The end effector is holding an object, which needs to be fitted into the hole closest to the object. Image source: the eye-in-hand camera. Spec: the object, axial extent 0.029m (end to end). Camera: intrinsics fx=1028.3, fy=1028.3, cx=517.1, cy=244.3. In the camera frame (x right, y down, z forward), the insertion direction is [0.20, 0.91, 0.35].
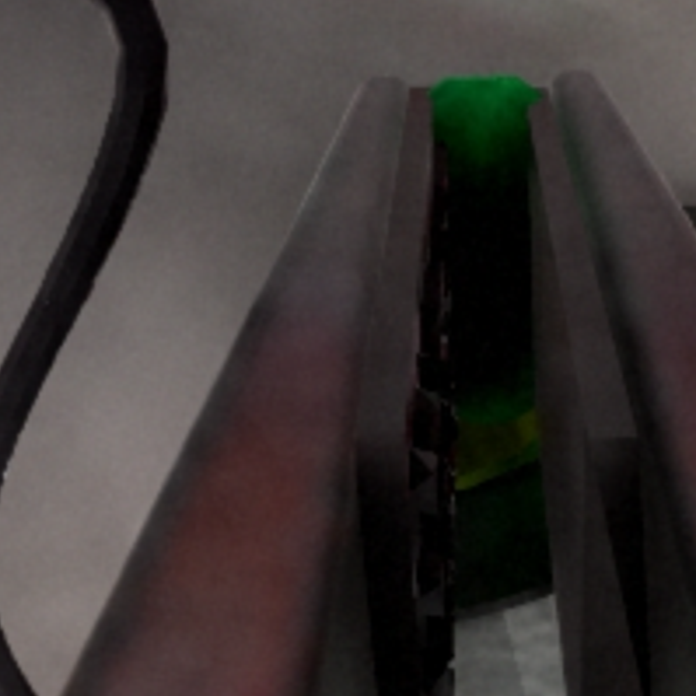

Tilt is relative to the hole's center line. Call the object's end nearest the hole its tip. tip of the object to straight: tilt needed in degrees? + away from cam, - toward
+7°
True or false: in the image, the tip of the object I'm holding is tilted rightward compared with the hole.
False
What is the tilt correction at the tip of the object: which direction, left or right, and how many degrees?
Right, 11°
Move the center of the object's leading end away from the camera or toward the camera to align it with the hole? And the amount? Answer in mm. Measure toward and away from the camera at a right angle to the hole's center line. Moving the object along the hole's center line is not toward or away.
away, 3.6 mm
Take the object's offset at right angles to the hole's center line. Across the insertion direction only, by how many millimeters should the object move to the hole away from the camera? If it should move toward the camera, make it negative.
+3.6 mm
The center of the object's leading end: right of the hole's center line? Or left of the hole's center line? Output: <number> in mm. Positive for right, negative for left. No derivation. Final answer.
3.0
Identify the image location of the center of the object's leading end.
[491, 410]
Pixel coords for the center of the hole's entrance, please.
[460, 425]
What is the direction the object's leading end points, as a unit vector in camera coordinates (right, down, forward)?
[0.03, 0.98, 0.21]
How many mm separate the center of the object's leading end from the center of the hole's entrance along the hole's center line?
2.7 mm
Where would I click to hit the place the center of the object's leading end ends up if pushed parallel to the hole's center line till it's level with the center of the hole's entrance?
[497, 436]
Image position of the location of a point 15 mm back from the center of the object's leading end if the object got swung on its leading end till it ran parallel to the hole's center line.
[452, 252]
